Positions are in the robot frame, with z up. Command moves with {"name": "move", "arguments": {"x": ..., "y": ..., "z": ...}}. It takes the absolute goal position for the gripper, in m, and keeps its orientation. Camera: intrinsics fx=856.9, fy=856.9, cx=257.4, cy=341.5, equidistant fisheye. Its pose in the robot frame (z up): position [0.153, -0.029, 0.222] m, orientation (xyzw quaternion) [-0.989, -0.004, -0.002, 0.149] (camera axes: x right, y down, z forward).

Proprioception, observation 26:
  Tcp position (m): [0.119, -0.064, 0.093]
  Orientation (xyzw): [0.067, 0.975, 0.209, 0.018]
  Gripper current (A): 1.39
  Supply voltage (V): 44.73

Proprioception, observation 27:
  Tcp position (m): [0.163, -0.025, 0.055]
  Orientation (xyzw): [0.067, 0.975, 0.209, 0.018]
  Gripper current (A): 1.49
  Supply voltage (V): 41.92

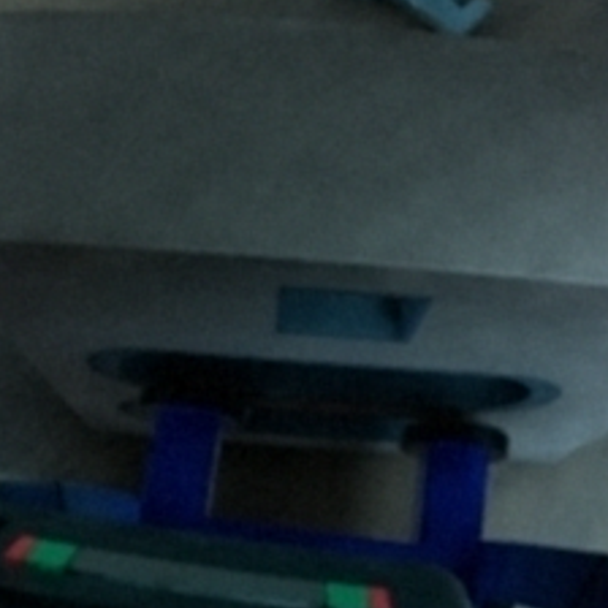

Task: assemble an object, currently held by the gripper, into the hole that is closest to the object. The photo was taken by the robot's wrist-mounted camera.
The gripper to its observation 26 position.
{"name": "move", "arguments": {"x": 0.119, "y": -0.064, "z": 0.093}}
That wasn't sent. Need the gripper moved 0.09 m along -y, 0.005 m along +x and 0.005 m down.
{"name": "move", "arguments": {"x": 0.168, "y": -0.115, "z": 0.050}}
